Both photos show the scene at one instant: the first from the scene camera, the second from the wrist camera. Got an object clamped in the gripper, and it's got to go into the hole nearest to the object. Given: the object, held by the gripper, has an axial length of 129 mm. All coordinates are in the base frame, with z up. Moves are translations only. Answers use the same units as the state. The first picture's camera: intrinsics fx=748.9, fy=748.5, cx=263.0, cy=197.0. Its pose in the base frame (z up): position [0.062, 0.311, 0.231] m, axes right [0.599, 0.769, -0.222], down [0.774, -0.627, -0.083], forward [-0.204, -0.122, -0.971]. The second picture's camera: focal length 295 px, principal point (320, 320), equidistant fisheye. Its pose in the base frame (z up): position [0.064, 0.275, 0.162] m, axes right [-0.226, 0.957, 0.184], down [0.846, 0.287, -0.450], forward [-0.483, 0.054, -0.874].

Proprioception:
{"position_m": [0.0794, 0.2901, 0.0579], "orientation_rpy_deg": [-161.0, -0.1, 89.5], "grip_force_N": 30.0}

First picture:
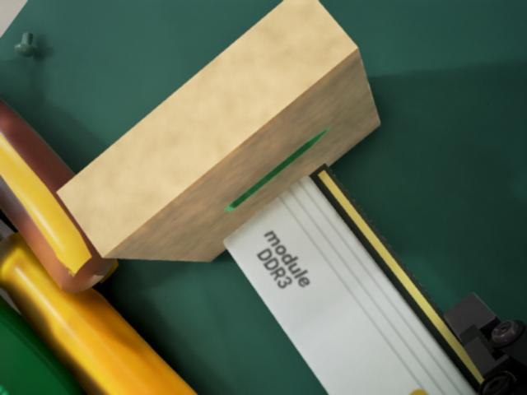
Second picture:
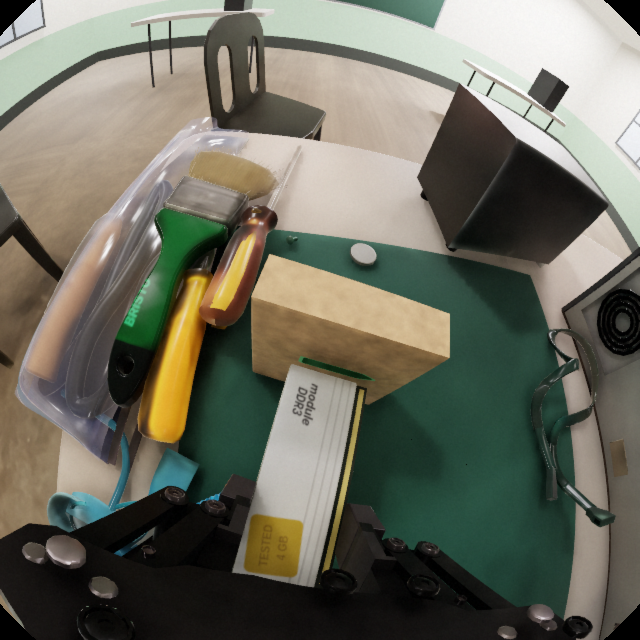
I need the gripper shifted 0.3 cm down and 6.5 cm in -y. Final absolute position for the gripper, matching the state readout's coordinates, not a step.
[0.0794, 0.2251, 0.0549]

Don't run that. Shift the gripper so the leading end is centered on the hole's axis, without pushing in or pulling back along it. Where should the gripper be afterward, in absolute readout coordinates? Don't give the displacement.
[0.0794, 0.2949, 0.0454]
